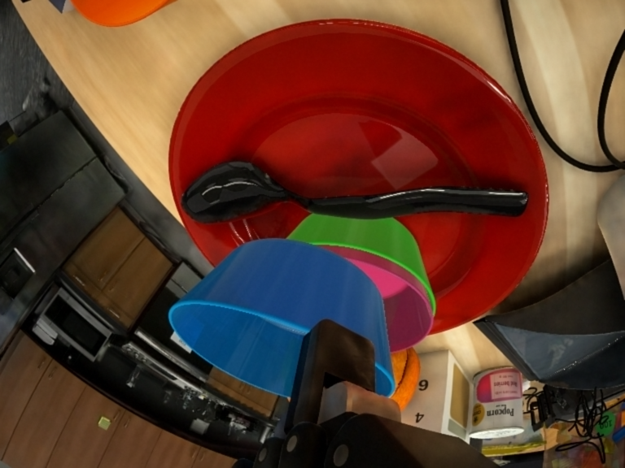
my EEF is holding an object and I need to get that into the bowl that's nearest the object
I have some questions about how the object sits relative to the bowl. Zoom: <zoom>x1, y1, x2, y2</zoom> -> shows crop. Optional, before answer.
<zoom>140, 60, 530, 450</zoom>
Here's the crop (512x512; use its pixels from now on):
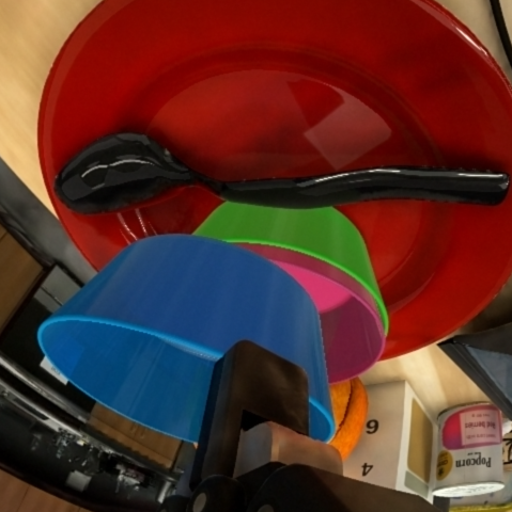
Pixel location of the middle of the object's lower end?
(212, 308)
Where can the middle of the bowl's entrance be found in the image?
(261, 336)
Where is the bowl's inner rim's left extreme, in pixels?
(150, 301)
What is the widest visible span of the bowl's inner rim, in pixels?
234
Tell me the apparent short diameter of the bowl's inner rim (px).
121
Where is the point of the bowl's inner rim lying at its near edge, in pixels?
(292, 265)
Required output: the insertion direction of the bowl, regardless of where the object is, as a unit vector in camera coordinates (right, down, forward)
[0.27, -0.67, 0.69]
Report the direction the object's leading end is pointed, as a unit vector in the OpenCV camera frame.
[0.26, -0.67, 0.69]
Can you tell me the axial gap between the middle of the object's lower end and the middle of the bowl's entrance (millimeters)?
3
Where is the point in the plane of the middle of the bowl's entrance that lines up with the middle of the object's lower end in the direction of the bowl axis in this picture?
(214, 302)
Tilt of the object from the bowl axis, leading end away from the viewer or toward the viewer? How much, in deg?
0°
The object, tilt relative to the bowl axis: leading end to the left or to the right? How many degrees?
1° left
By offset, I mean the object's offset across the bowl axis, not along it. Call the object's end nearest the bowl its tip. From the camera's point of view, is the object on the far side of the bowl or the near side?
The near side
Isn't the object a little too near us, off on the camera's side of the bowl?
Yes
